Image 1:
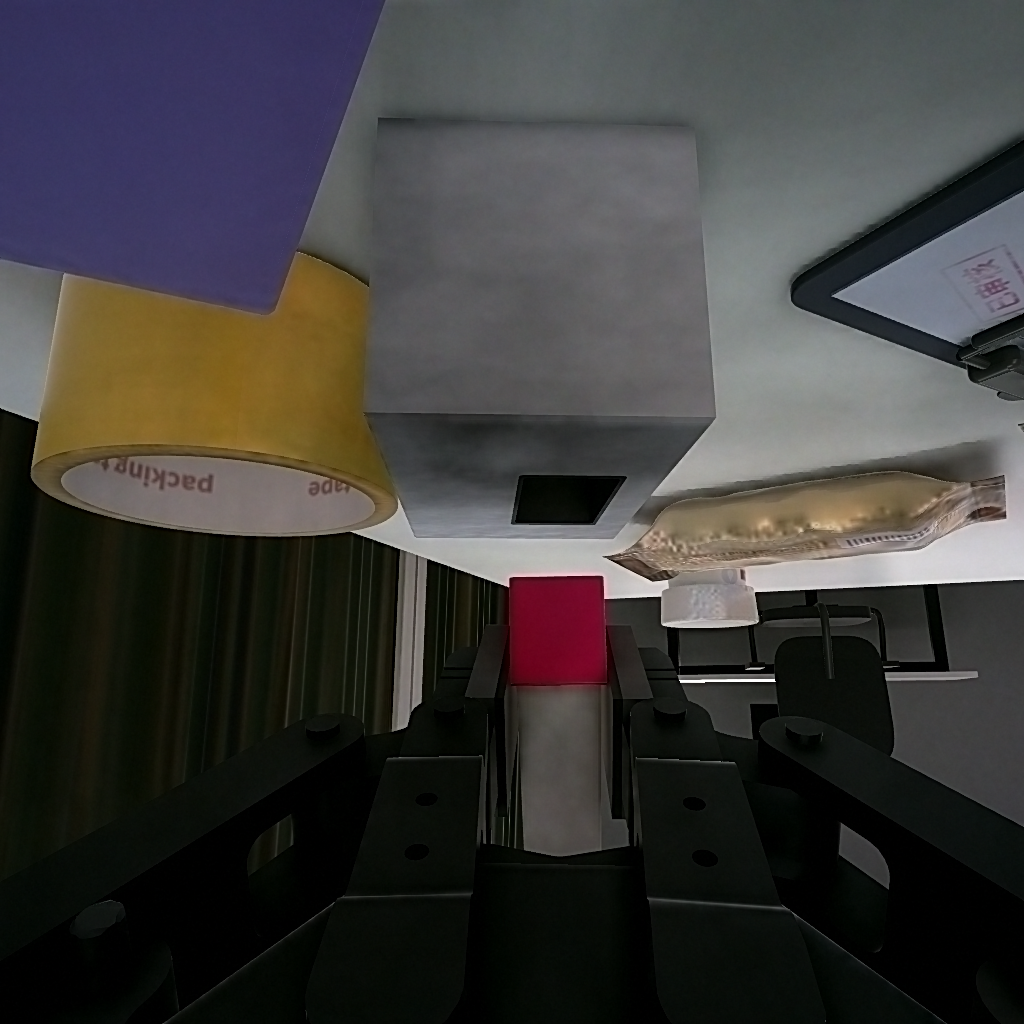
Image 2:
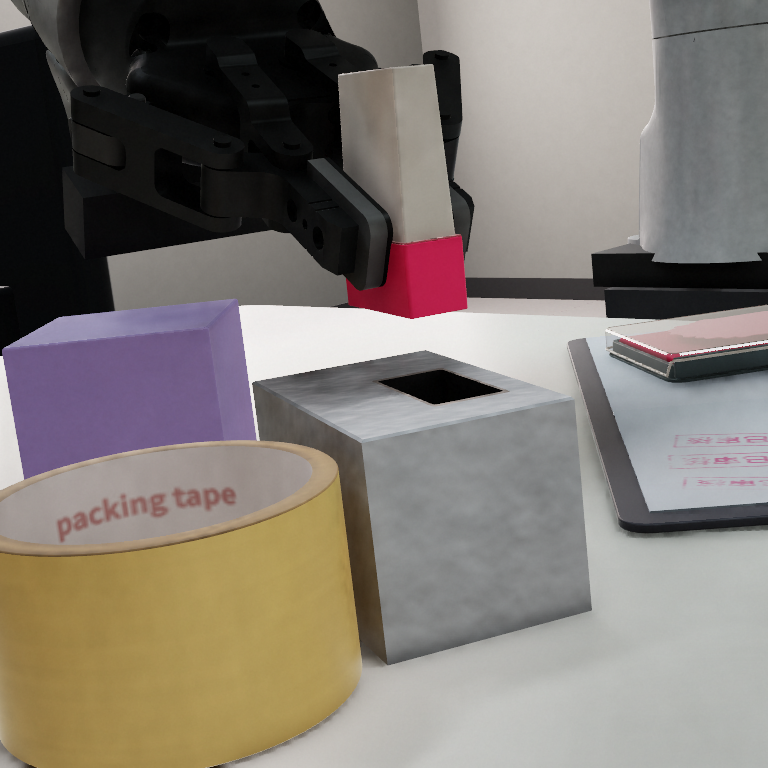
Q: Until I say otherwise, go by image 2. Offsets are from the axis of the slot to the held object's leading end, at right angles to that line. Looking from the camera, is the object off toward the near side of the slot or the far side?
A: Far side

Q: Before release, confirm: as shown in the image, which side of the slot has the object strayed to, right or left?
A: Left
